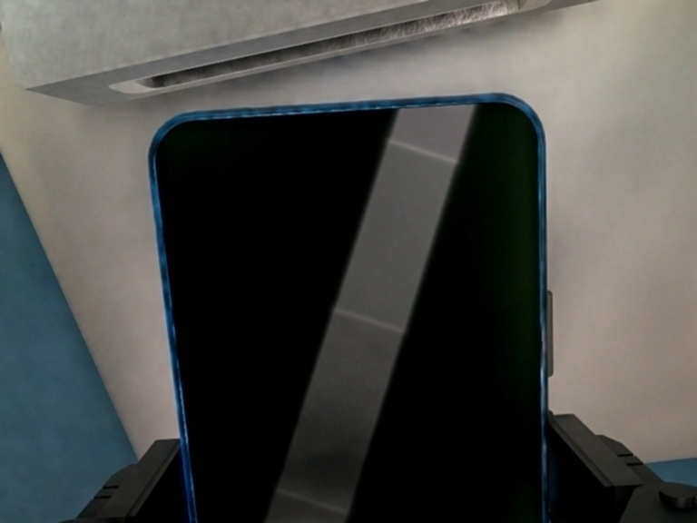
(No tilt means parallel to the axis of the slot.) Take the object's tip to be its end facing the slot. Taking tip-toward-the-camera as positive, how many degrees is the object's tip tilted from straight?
3 degrees
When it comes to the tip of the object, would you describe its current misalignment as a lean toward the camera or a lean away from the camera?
Toward
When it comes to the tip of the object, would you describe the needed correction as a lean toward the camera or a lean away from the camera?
Away
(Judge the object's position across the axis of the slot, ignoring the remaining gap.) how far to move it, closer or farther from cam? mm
farther, 6 mm
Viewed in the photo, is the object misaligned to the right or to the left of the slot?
Right
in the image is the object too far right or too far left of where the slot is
too far right
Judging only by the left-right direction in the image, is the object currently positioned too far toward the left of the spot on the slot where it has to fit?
No
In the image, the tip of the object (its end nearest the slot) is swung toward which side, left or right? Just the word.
right
